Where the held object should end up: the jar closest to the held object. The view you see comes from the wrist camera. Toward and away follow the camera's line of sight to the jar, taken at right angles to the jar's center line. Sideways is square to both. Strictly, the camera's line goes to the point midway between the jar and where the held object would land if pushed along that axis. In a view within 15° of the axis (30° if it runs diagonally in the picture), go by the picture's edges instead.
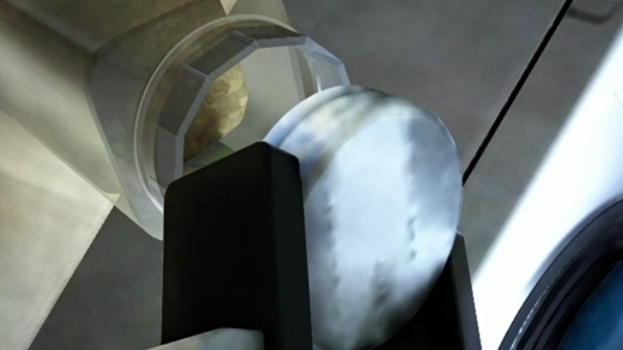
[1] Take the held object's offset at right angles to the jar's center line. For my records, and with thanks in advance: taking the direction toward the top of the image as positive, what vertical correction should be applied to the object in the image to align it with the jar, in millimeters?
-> +5 mm

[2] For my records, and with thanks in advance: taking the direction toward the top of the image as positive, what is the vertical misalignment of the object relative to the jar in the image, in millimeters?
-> -5 mm

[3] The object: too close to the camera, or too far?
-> Too far

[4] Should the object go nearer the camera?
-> Yes

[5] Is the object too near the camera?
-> No

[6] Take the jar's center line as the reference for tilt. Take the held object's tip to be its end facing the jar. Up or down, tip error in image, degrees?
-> Down 5°
